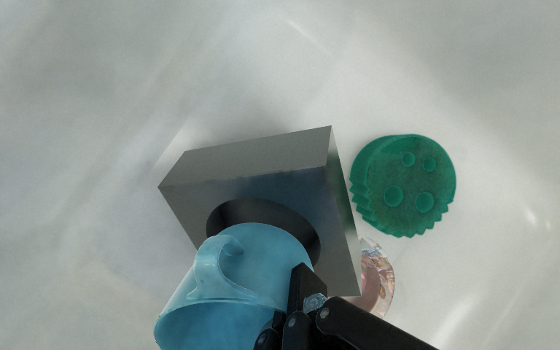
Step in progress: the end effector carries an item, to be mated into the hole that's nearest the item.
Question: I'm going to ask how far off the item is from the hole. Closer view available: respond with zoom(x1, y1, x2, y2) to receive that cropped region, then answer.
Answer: zoom(170, 110, 410, 350)
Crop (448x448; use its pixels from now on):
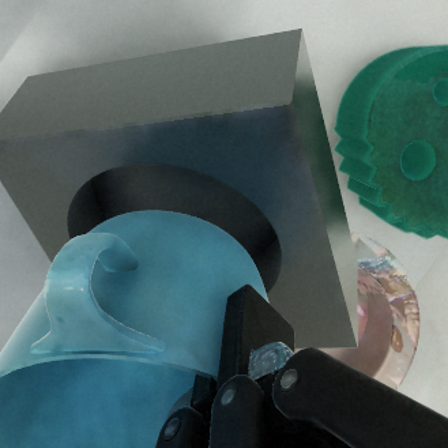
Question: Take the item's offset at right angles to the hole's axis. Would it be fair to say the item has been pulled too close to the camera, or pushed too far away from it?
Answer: pushed
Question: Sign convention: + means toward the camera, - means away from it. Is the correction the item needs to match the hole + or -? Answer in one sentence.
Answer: The correction is +.
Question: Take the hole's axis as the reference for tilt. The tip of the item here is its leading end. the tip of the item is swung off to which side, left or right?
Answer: left
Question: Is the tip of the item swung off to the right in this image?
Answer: No.
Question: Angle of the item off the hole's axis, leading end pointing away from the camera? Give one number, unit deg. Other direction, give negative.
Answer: 0
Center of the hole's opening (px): [172, 247]
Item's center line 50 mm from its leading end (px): [144, 399]
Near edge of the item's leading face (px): [185, 210]
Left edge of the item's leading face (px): [81, 248]
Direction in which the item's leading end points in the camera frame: [0.10, -0.62, 0.78]
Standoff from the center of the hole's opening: 6 mm
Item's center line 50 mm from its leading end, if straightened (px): [130, 394]
